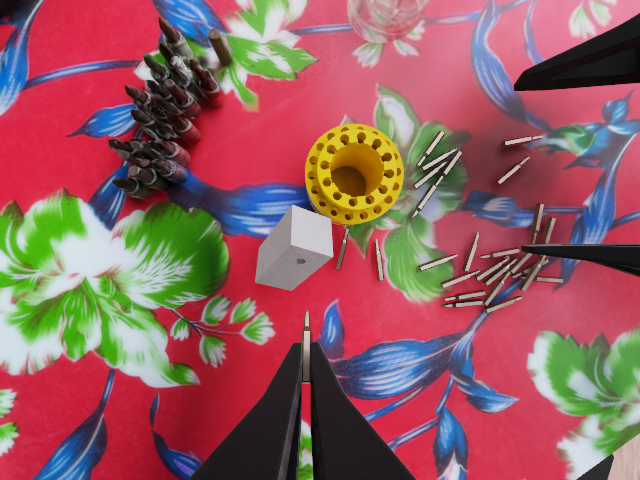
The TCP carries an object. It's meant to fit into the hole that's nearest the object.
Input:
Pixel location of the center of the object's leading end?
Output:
(307, 310)
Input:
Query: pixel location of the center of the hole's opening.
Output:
(299, 261)
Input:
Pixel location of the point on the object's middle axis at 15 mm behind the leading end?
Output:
(306, 348)
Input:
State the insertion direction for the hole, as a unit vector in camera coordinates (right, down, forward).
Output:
[-0.03, -0.82, 0.56]
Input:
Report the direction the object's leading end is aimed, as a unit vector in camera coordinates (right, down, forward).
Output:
[-0.01, -0.84, 0.55]
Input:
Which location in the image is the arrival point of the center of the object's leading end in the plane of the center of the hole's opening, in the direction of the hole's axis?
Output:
(307, 261)
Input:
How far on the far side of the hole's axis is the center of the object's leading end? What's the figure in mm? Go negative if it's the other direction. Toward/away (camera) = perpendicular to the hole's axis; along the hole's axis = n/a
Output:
0.2
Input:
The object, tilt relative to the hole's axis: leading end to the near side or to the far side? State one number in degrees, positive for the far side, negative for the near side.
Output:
-1
